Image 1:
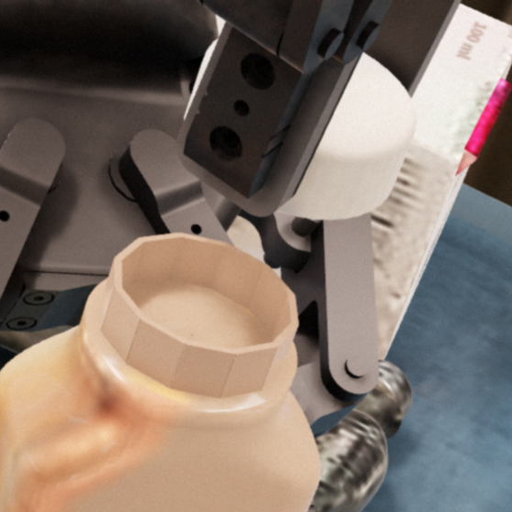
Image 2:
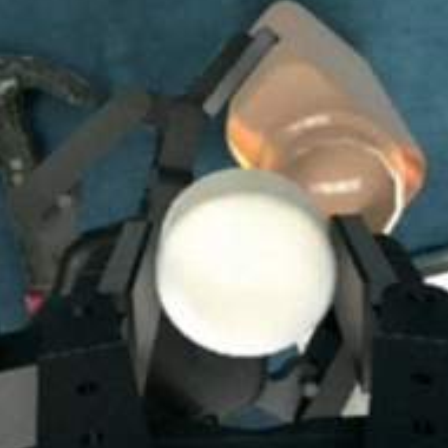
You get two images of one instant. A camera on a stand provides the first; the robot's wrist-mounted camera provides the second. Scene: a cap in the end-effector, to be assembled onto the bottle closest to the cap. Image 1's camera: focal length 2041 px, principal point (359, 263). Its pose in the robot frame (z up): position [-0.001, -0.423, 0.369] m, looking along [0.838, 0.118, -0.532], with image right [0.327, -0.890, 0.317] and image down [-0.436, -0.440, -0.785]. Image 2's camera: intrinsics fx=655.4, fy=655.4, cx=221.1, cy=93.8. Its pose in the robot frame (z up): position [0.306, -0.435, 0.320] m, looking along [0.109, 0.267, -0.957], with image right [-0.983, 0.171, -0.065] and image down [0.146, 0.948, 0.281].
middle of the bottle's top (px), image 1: (207, 290)
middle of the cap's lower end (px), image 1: (288, 151)
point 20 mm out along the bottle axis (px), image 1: (238, 202)
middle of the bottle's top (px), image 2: (336, 199)
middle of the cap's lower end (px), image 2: (244, 245)
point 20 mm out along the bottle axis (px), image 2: (344, 235)
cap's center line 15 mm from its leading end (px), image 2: (246, 279)
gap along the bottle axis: 19.7 mm
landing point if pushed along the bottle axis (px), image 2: (246, 209)
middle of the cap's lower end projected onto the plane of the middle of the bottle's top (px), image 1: (258, 235)
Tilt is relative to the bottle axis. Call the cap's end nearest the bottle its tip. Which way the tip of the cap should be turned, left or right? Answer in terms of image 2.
It should be turned to the right.
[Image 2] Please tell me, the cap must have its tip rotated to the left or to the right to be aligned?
To the right.
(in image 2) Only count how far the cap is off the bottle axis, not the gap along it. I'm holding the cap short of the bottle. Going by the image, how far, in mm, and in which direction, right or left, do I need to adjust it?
24.1 mm, right
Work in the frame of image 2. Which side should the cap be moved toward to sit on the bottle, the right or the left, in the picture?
right
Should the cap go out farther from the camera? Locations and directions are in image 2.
No
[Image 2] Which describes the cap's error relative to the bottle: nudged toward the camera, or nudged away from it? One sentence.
It's nudged away from the camera.
